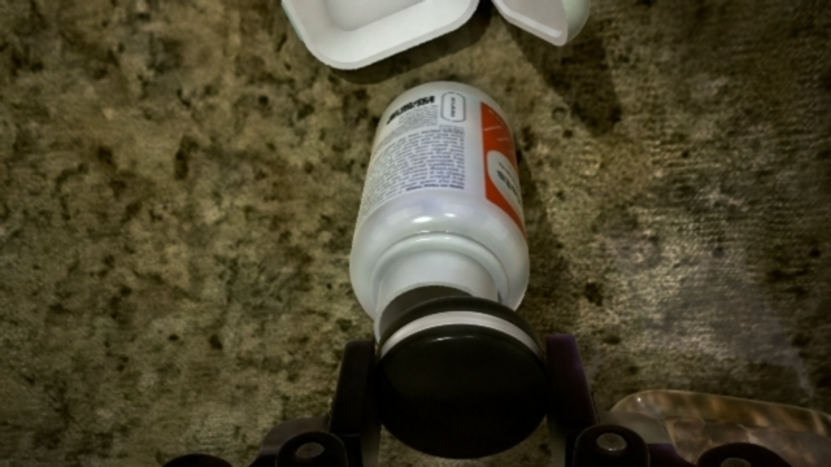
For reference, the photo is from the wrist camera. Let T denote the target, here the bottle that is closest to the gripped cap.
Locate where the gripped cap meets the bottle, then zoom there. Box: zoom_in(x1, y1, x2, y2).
zoom_in(310, 157, 620, 467)
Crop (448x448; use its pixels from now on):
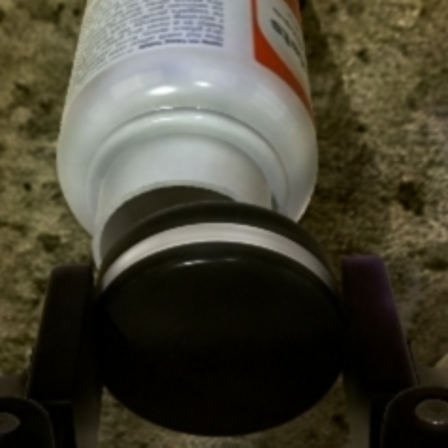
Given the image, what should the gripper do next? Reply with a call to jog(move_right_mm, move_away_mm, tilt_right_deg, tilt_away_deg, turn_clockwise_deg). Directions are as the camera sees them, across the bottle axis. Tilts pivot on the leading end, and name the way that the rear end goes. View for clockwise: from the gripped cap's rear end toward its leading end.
jog(-5.9, 0.3, -1, 0, 0)
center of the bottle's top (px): [182, 251]
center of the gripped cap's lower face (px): [216, 292]
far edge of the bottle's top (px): [182, 317]
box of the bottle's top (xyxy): [93, 181, 273, 316]
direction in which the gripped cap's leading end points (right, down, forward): [0.04, -0.56, 0.83]
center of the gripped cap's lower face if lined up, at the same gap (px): [180, 293]
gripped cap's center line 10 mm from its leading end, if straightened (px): [216, 336]
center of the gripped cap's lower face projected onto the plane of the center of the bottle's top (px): [216, 251]
